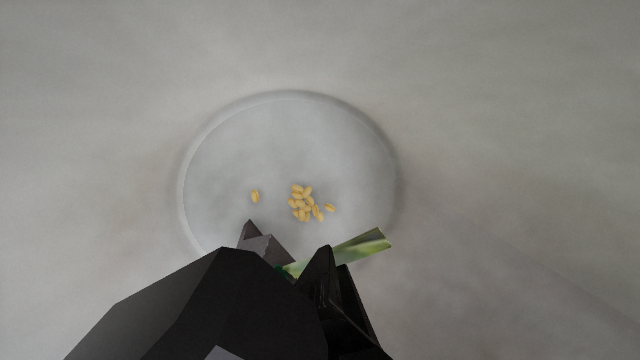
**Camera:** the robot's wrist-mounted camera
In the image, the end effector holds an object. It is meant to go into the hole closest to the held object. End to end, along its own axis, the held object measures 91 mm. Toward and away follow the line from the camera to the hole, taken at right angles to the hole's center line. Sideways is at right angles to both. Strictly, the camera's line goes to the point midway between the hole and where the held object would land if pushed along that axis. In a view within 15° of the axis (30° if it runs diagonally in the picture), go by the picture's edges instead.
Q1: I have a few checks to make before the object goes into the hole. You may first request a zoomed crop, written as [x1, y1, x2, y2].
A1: [260, 200, 390, 330]
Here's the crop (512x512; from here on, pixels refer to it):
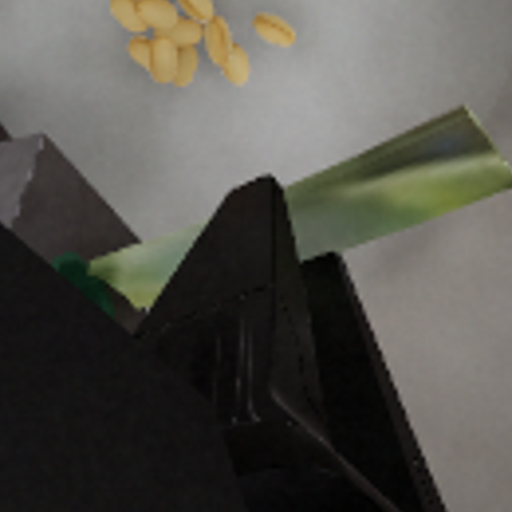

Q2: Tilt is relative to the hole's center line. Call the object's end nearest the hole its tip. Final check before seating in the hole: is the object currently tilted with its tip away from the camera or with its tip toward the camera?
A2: It is tilted with its tip 6° away from the camera.

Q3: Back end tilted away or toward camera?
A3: toward

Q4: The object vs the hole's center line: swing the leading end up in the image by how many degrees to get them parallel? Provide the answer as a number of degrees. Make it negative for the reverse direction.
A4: 9

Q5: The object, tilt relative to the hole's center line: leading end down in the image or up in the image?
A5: Down

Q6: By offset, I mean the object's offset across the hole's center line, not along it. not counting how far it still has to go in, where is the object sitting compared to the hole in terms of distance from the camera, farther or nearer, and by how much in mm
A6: farther, 9 mm

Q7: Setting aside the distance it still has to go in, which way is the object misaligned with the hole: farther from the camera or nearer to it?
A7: Farther
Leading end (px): [113, 281]
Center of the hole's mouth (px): [84, 291]
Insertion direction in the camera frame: [-0.91, 0.29, 0.30]
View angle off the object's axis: 53 deg
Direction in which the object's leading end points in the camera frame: [-0.83, 0.45, 0.32]
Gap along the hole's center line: 1 mm
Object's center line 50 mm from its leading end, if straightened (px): [321, 246]
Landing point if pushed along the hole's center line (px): [108, 282]
